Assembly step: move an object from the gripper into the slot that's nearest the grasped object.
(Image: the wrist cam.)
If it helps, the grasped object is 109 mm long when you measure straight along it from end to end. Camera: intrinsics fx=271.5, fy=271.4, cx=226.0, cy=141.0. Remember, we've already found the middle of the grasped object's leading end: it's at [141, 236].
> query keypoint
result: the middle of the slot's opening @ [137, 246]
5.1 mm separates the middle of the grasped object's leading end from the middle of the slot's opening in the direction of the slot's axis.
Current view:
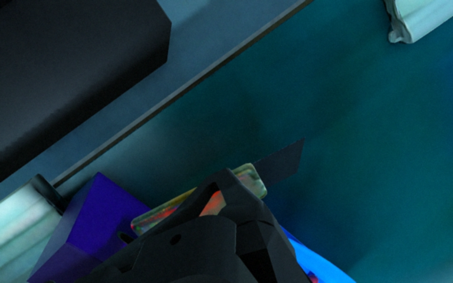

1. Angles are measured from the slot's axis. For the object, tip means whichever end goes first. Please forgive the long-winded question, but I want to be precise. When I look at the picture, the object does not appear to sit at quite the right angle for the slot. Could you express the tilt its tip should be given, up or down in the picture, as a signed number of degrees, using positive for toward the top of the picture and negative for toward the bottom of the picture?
-17°
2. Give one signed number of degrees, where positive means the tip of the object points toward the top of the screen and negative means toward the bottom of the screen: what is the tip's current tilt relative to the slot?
17
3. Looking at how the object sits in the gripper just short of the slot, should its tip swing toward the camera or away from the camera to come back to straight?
Its tip should swing 3° toward the camera.
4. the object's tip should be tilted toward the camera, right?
yes
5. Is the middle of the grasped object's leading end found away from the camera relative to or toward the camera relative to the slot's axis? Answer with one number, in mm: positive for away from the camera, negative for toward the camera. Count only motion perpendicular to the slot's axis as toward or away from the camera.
0.8
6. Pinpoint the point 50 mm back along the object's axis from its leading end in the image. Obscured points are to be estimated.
[216, 199]
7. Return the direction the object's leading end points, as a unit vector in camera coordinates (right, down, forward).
[-0.89, 0.46, 0.10]
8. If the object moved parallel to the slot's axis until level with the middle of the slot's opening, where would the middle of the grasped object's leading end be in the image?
[135, 242]
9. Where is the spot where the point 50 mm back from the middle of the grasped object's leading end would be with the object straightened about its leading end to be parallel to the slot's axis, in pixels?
[202, 177]
